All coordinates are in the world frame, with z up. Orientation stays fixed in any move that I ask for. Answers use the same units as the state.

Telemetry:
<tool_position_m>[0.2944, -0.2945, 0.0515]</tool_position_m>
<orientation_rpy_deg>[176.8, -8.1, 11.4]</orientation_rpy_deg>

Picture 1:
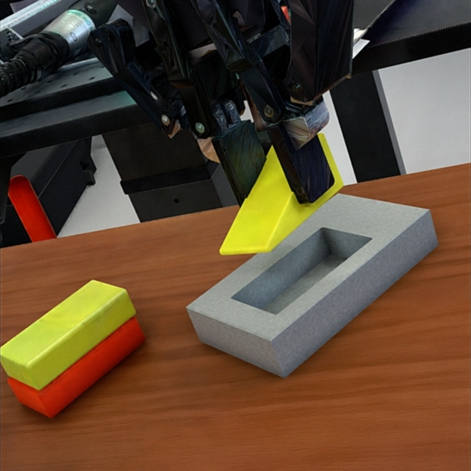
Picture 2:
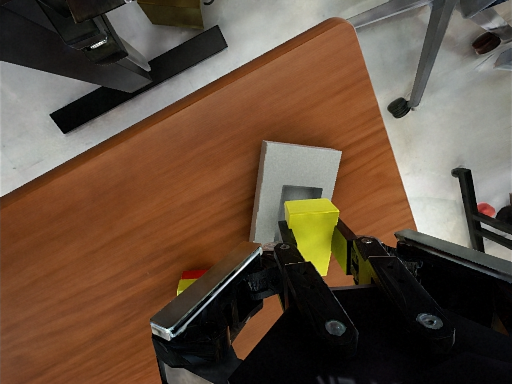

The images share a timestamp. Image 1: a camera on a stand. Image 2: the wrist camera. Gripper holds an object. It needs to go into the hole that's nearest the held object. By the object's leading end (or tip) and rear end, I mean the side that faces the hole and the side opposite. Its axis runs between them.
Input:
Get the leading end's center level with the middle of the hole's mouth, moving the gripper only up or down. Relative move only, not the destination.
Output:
[0.0000, 0.0000, -0.0256]
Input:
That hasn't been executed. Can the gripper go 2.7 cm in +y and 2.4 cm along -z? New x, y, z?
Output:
[0.2944, -0.2675, 0.0275]
